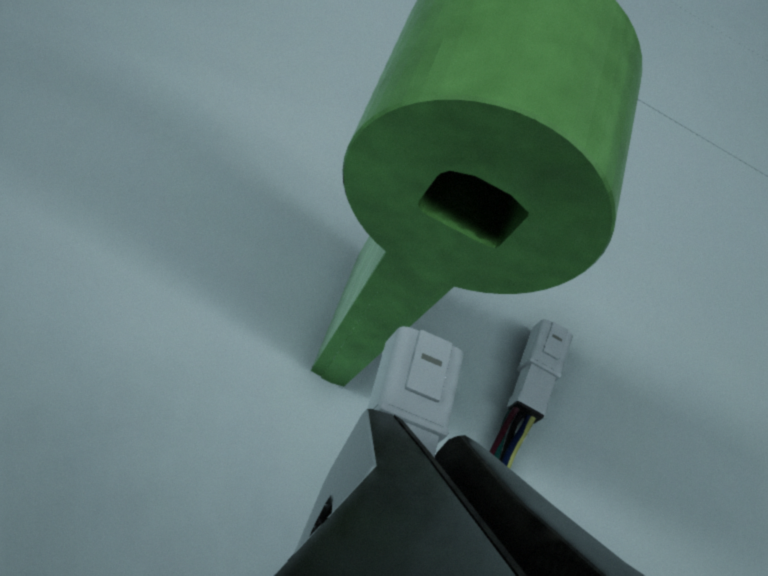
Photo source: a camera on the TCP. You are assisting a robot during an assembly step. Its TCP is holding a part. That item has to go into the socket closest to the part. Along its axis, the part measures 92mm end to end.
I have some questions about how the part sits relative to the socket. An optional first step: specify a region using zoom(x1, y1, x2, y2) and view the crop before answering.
zoom(250, 150, 650, 550)
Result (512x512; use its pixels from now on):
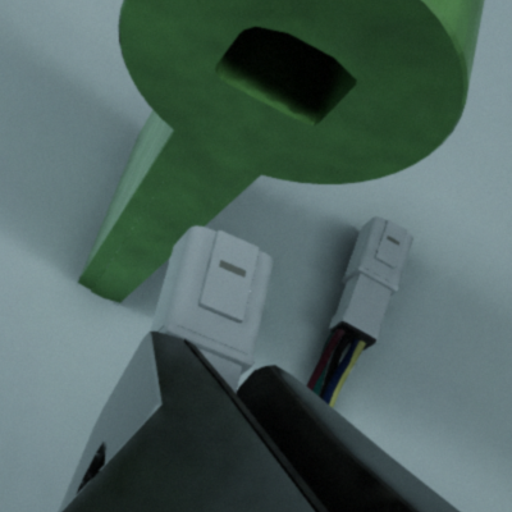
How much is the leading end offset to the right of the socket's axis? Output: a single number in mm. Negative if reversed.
-0.4
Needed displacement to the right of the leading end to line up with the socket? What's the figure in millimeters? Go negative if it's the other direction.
+0.4
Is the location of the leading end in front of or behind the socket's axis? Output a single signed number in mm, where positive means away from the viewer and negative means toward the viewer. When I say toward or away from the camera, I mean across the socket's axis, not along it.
+2.0
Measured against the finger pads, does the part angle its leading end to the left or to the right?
right
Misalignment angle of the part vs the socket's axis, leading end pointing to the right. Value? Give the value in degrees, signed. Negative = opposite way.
-1
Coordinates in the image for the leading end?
(225, 251)
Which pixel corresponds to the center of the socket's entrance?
(285, 74)
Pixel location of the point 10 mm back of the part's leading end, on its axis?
(203, 324)
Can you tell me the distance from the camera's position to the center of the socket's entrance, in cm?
14.1 cm
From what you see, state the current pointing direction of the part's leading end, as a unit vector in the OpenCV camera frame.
[0.27, -0.77, 0.57]
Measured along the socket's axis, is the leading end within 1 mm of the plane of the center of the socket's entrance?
no
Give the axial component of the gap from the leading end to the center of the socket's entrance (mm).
27.4
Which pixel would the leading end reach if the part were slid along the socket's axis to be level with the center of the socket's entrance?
(279, 83)
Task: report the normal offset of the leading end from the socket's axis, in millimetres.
2.1
